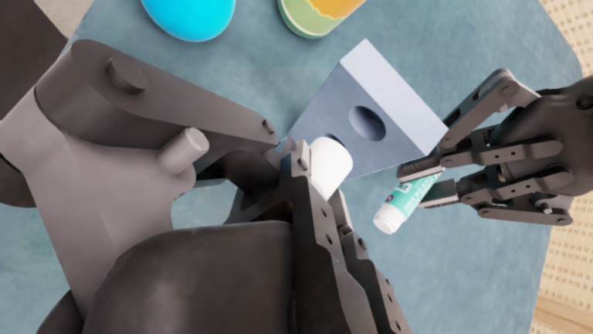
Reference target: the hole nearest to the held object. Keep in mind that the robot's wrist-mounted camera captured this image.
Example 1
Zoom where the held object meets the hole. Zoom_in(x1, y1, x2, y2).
zoom_in(280, 80, 430, 230)
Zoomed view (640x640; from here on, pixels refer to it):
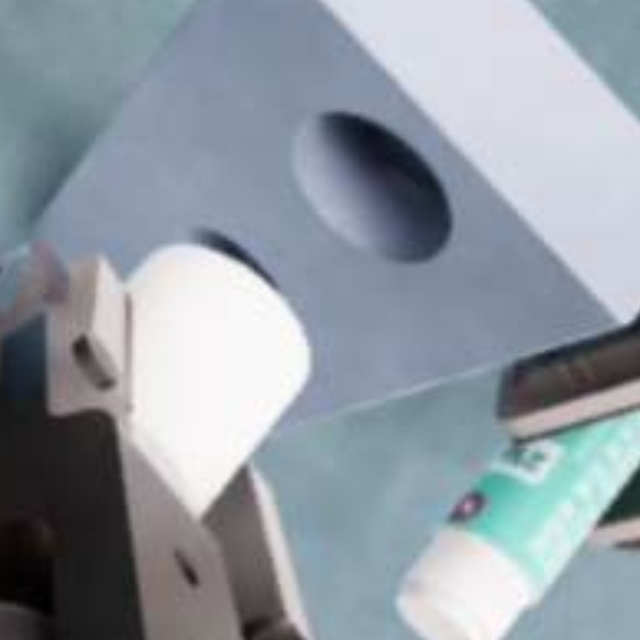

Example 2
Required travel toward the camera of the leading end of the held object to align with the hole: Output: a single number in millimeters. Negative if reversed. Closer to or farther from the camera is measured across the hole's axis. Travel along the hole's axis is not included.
-4.0

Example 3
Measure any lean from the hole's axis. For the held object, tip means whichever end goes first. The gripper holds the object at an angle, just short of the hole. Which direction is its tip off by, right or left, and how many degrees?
Left, 2.9 degrees

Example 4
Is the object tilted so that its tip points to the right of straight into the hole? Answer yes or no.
no

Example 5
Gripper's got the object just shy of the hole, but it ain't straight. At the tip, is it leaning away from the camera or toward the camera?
Away

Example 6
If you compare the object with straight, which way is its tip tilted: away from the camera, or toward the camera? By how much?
Away from the camera, 9.4 degrees

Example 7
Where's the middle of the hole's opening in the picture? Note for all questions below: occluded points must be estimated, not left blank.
[368, 190]

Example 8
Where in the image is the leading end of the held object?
[222, 324]

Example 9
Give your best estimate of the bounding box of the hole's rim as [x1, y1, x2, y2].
[292, 111, 451, 262]

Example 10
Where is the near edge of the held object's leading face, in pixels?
[264, 279]

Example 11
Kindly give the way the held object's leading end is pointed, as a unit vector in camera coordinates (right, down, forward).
[0.60, -0.65, 0.46]

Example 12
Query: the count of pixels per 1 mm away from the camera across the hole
4.3

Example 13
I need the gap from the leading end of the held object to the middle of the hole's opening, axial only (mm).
31.9 mm

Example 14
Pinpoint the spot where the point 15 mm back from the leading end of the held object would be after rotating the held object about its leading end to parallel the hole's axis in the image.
[143, 405]
